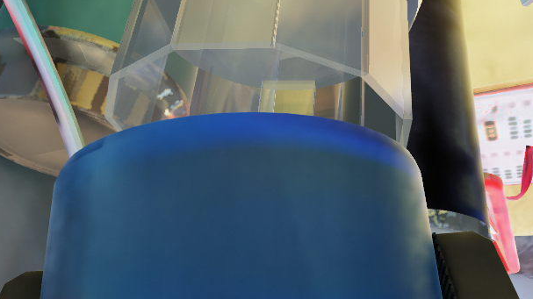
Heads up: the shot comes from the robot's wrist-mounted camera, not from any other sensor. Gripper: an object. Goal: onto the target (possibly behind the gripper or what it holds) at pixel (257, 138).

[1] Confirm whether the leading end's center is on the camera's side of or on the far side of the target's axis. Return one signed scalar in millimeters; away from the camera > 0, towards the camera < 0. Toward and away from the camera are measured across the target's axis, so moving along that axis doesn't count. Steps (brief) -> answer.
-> Leading end at [243, 194], target at [257, 138]
Gap along the axis ≈ 10.3 mm
Pushed straight on, it lands at [250, 145]
Its miss has a component of 7.7 px away from the camera
Scale that way ≈ 2.37 px/mm
Offset = 7.7 / 2.37 = 3.2 mm
So: 3.2
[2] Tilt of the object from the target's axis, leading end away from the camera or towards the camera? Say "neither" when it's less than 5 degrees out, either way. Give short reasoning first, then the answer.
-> If it were straight, the object would be seen about 69° from end-on
It's seen about 71° from end-on
Its rear end leans 71 - 69 = 2° away from the camera, so its leading end points towards the camera
So: neither
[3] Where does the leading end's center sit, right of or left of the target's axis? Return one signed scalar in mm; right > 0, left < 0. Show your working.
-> Leading end at [243, 194], target at [257, 138]
Gap along the axis ≈ 10.3 mm
Pushed straight on, it lands at [250, 145]
Its miss has a component of 5.9 px left
Scale that way ≈ 5.23 px/mm
Offset = 5.9 / 5.23 = 1.1 mm
So: -1.1
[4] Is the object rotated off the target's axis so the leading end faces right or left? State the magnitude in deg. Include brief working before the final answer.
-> Leading end at [243, 194]
10 mm back along its center line: [244, 248]
If it were straight, that would be at [235, 247]
The difference has a component of 8.8 px right
At about 5.73 px/mm, that's 8.8 / 5.73 = 1.5 mm
Its rear end leans asin(1.5 / 10) = 9° that way, so its leading end points left
So: 9 degrees left
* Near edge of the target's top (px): [271, 42]
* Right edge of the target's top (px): [402, 157]
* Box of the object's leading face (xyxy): [55, 110, 417, 236]
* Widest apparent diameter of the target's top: 307 px
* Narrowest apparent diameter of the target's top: 150 px
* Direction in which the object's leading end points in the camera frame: [-0.06, -0.90, 0.43]
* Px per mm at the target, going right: 5.3
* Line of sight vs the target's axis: 62 degrees
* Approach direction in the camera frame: [0.09, -0.88, 0.46]
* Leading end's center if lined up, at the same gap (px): [250, 188]
